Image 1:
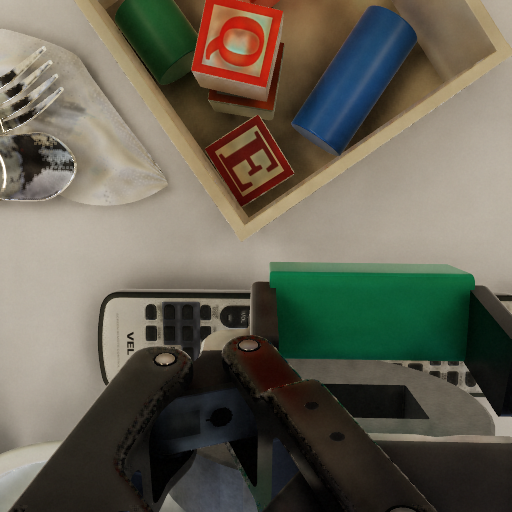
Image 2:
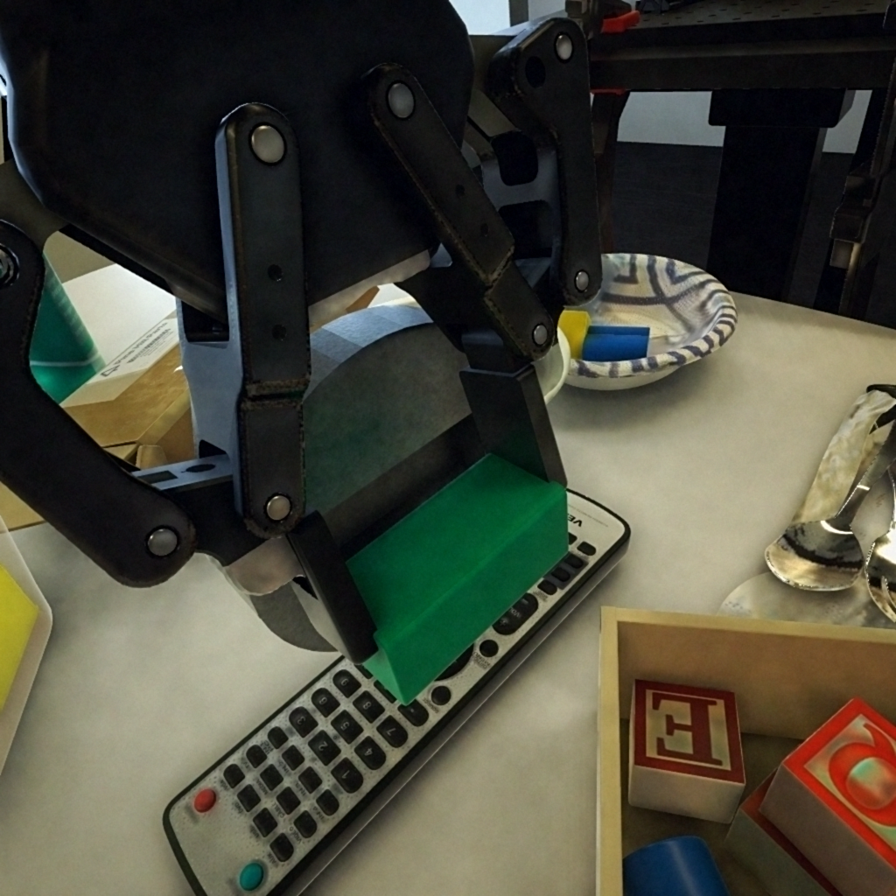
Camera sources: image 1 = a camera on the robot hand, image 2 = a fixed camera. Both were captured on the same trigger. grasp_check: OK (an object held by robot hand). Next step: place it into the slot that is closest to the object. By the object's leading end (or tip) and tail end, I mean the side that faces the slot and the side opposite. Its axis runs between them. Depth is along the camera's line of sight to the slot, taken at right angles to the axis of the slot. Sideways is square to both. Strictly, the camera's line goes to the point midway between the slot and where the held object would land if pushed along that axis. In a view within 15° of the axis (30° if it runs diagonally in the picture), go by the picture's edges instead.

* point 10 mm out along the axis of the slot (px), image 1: [321, 369]
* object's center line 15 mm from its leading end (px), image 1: [363, 303]
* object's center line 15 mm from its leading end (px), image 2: [457, 569]
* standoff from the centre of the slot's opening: 18.4 mm
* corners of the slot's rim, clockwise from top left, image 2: [309, 523], [480, 407], [488, 478], [337, 595]
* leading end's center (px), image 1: [361, 349]
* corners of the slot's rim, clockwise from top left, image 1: [228, 381], [405, 385], [430, 419], [221, 414]
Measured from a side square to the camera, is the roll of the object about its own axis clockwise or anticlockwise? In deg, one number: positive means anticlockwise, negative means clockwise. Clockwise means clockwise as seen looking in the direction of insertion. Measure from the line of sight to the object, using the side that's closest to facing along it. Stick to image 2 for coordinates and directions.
-26.2
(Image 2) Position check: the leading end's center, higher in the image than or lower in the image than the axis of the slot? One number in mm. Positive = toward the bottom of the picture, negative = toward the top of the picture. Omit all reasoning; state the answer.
8.8
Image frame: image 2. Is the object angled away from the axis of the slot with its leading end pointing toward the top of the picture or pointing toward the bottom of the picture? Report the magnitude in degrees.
0.4° down
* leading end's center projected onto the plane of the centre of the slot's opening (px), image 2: [376, 510]
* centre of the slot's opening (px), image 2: [410, 498]
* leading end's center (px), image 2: [418, 541]
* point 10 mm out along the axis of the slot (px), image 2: [433, 513]
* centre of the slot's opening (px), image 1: [320, 398]
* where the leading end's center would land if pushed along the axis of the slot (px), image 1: [359, 404]
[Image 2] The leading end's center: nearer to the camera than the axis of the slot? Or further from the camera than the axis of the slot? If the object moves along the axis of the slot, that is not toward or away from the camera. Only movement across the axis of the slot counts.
nearer
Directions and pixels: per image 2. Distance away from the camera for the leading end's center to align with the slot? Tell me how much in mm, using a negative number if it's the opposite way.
9.7
